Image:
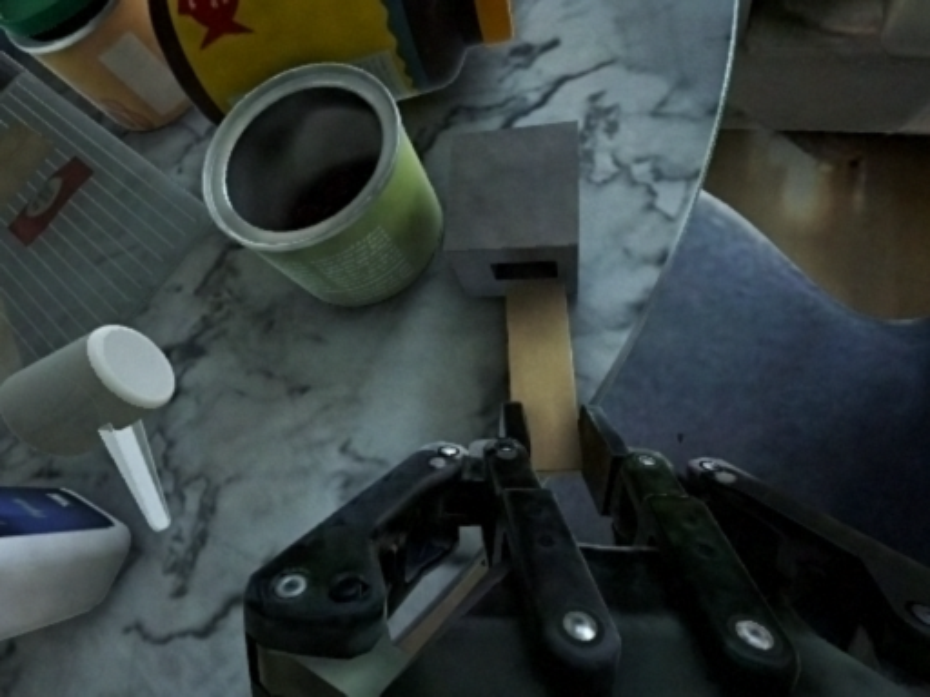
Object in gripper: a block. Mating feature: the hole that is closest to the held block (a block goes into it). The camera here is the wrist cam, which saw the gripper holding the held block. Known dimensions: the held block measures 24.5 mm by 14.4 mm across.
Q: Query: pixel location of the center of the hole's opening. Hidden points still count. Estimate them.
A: (524, 271)

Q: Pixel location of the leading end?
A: (535, 293)

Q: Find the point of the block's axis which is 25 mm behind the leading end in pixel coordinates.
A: (538, 347)

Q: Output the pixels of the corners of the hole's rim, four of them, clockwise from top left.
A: (489, 263), (556, 260), (557, 278), (495, 280)

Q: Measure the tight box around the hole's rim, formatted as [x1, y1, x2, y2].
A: [489, 260, 557, 280]

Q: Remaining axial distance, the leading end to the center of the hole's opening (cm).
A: 0.39 cm

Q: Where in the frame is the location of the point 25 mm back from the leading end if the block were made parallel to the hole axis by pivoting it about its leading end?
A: (533, 349)

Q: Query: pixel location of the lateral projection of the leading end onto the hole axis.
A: (524, 280)

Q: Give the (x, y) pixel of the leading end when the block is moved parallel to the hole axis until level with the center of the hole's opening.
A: (535, 285)

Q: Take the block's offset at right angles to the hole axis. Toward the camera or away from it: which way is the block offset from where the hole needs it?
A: Away

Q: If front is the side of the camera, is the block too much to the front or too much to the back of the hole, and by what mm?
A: Too much to the back, 14.4 mm.

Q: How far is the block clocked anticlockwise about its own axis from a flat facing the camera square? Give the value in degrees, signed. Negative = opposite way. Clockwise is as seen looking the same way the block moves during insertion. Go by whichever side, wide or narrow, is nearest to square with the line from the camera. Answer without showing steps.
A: 0

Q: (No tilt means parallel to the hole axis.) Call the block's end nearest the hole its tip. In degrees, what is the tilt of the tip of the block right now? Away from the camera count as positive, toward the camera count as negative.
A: +7°

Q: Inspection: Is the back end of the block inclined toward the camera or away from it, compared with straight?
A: The back end is inclined 7° toward the camera.

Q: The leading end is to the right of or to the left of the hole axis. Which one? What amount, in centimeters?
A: 0.47 cm right

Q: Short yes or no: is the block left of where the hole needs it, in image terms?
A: No

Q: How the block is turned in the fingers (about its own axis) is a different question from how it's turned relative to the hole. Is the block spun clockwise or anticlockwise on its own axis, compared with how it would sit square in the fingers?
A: anticlockwise

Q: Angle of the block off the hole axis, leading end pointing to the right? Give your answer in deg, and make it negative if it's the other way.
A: -5

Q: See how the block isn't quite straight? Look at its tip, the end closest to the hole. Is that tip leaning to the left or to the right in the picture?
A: Left
